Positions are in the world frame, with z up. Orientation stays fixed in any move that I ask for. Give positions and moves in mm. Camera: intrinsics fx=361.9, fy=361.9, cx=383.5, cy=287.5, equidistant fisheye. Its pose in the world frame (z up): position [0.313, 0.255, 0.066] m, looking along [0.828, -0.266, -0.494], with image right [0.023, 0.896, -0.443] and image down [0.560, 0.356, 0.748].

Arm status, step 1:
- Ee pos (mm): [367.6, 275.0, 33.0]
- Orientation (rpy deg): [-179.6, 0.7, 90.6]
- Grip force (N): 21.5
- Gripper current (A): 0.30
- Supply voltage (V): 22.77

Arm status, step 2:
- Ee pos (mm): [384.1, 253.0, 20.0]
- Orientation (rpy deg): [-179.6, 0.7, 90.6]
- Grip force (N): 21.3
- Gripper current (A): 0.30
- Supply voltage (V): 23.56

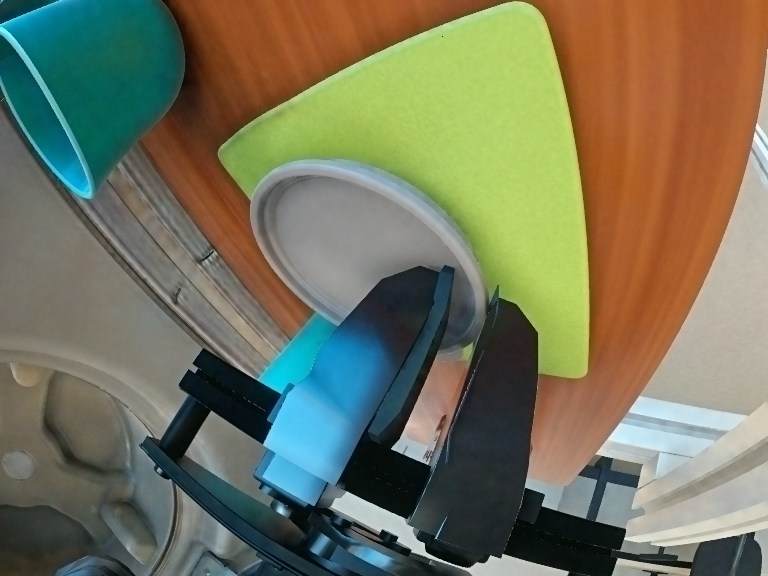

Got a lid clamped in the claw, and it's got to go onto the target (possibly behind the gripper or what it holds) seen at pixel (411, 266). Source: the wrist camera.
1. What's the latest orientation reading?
[-179.6, 0.7, 90.6]
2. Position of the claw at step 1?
[367.6, 275.0, 33.0]
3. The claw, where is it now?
[384.1, 253.0, 20.0]
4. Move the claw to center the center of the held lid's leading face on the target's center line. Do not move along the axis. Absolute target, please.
[393.0, 261.3, 20.0]
